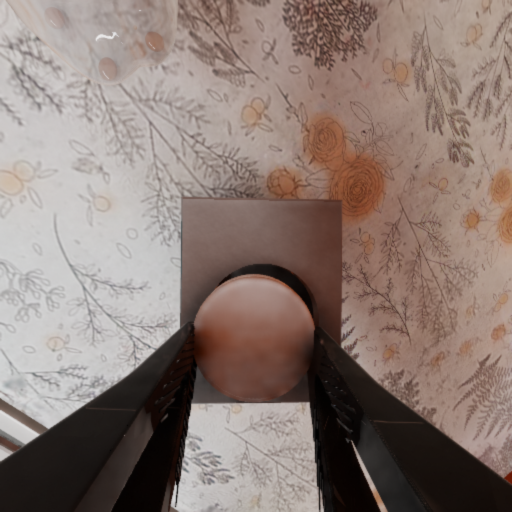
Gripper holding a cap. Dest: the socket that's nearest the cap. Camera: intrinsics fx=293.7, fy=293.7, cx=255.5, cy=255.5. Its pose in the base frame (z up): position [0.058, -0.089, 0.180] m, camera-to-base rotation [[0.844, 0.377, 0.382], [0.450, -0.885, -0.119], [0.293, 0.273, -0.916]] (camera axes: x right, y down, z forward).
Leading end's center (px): [253, 330]
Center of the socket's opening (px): [262, 320]
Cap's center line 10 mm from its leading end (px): [253, 336]
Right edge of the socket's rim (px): [319, 320]
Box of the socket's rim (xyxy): [205, 263, 319, 378]
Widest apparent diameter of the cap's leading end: 113 px
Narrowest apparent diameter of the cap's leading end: 111 px
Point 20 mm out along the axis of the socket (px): [267, 334]
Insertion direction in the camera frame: [-0.05, 0.01, 1.00]
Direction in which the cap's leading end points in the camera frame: [-0.02, 0.05, 1.00]
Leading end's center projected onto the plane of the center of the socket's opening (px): [253, 327]
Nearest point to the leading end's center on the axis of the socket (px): [263, 323]

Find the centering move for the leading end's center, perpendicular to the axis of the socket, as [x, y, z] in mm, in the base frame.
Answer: [2.1, 3.6, 0.2]

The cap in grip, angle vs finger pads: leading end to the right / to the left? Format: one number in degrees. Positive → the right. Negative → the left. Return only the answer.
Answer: 0

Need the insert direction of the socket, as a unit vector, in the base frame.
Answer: [0.35, -0.15, -0.93]

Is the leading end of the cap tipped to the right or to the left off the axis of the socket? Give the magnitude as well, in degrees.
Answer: 2 deg right

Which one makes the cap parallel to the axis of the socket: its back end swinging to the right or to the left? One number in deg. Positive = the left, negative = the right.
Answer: -2

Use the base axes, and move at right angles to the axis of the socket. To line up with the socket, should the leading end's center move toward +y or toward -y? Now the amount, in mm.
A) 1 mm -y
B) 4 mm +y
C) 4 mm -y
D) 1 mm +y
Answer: B

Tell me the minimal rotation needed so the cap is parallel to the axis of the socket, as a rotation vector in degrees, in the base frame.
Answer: [1, 3, 0]

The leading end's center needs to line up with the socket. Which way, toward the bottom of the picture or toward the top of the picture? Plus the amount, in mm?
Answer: 2 mm up

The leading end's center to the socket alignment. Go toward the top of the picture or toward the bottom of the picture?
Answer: Up

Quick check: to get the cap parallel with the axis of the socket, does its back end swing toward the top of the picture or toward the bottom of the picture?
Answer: Down

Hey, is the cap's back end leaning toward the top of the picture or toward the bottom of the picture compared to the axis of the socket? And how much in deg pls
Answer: 2 deg up
